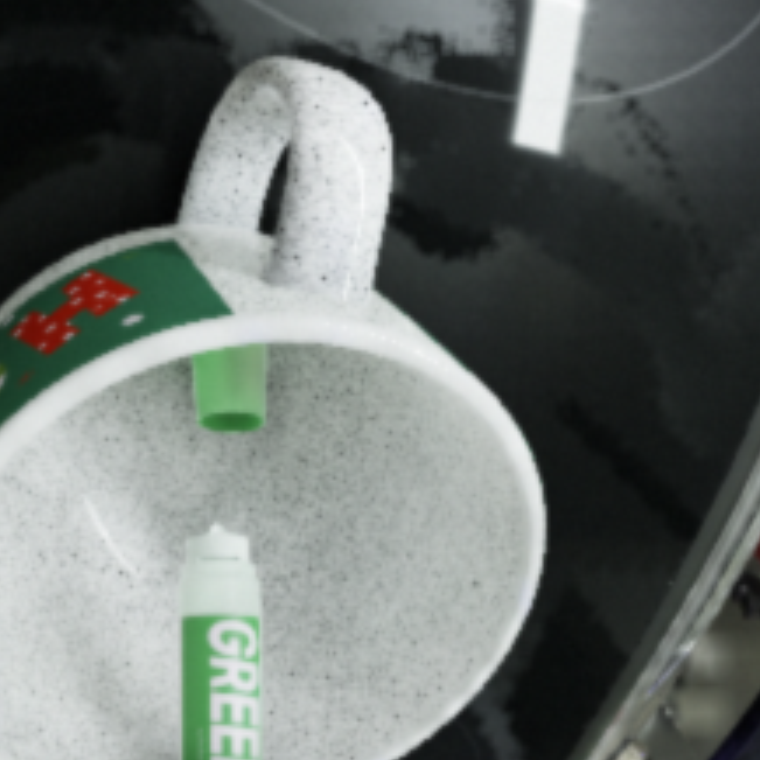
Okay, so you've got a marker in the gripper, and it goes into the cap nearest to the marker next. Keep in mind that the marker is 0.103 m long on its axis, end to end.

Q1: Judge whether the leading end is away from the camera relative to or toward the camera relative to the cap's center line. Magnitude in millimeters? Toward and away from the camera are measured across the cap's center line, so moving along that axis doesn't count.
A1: Can't tell exactly from this view: somewhere between 7.0 mm toward and 3.0 mm away. I'd look again from closer, or from another side.

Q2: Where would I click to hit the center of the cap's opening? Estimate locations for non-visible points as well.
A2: (231, 422)

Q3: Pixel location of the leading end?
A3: (216, 523)

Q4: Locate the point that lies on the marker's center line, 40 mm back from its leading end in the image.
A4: (220, 707)

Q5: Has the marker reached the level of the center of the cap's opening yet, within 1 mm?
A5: no

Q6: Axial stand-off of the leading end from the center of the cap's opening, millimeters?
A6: 24.9 mm

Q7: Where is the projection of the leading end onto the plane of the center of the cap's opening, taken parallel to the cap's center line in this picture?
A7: (215, 416)

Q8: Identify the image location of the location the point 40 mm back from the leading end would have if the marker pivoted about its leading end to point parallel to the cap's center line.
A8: (215, 707)
